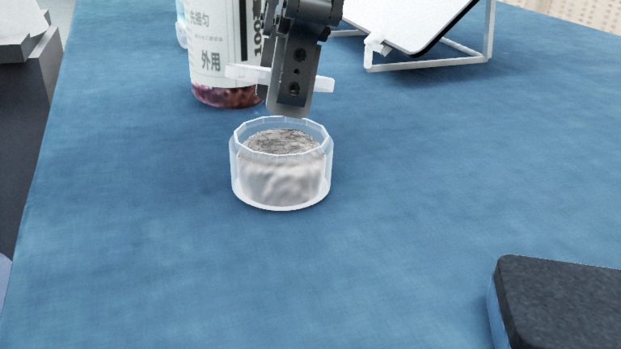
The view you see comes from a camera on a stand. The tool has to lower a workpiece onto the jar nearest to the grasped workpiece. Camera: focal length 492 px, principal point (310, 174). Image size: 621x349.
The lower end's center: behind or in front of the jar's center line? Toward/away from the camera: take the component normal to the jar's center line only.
behind

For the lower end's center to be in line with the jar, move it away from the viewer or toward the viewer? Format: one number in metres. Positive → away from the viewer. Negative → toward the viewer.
-0.0104

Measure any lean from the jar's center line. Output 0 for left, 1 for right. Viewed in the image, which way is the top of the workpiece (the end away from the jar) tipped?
1

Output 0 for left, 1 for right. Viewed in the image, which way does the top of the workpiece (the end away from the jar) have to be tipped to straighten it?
0

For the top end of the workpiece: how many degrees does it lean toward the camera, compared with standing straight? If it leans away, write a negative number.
-16°

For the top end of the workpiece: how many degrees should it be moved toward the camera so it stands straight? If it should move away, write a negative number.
+16°

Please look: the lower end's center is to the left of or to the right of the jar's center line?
left
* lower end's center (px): (279, 83)
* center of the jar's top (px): (281, 133)
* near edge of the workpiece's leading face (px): (281, 87)
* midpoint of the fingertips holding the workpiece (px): (278, 103)
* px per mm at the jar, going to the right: 1.7
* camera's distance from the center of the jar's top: 28.5 cm
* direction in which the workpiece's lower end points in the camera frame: [-0.15, 0.96, 0.23]
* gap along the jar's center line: 0.0266 m
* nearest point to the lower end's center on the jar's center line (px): (281, 89)
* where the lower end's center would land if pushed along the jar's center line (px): (279, 126)
